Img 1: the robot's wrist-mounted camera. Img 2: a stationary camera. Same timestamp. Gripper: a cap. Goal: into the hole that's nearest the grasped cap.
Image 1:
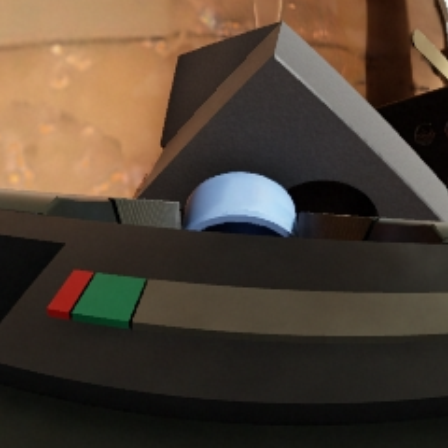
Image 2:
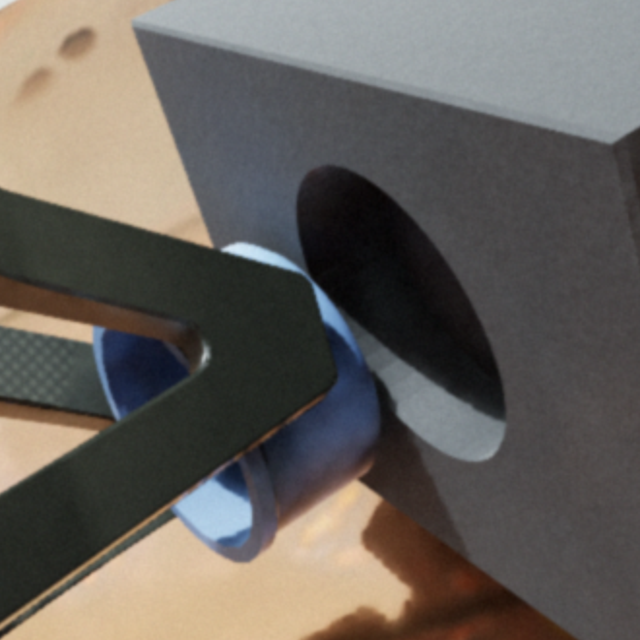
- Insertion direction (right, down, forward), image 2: [0.84, -0.45, 0.31]
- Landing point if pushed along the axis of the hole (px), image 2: [318, 345]
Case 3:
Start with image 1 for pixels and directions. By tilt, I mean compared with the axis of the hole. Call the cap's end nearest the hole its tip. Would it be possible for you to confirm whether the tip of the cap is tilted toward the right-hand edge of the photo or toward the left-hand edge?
It is tilted toward the left-hand edge.
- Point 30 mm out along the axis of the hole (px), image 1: [321, 307]
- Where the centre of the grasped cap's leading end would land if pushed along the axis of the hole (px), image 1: [241, 208]
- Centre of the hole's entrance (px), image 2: [392, 314]
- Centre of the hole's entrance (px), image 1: [321, 228]
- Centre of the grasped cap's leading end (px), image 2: [302, 354]
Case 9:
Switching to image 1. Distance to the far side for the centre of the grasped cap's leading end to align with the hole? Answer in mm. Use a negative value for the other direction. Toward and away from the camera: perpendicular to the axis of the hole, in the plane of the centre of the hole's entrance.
4.6
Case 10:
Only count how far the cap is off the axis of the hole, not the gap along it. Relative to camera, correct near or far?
Far
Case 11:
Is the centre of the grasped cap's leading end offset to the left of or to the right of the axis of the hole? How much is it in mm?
Left, 24.6 mm
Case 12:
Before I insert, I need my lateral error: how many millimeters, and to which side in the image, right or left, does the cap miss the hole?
24.6 mm, left
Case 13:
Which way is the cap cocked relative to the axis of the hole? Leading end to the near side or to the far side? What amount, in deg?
Near side, 1°
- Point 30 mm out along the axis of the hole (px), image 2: [154, 455]
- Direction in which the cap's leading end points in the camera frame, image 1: [0.02, -0.59, 0.81]
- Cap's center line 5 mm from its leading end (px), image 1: [239, 225]
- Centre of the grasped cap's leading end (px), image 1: [240, 213]
